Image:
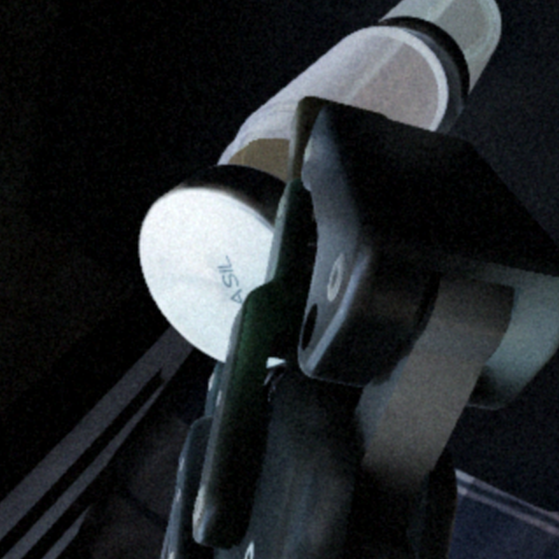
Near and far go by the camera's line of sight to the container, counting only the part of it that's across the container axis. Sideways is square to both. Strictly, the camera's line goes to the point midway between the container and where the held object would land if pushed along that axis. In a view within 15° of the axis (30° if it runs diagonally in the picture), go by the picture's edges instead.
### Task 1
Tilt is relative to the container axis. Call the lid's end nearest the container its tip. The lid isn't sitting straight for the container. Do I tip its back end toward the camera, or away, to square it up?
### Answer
Toward
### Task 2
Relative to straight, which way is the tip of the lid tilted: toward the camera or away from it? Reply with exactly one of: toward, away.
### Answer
toward
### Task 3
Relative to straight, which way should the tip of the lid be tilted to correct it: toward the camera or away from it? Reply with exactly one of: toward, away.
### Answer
away
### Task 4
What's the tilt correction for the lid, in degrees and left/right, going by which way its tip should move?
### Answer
5° left
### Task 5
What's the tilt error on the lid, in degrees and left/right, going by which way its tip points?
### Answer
5° right
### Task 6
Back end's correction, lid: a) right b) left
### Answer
a
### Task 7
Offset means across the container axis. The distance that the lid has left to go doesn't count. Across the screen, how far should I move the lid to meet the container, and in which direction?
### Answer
3.1 mm to the left
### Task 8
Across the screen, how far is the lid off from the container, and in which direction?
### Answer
3.1 mm to the right
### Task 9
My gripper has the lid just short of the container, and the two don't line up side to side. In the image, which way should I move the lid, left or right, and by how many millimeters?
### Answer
Left, 3.1 mm
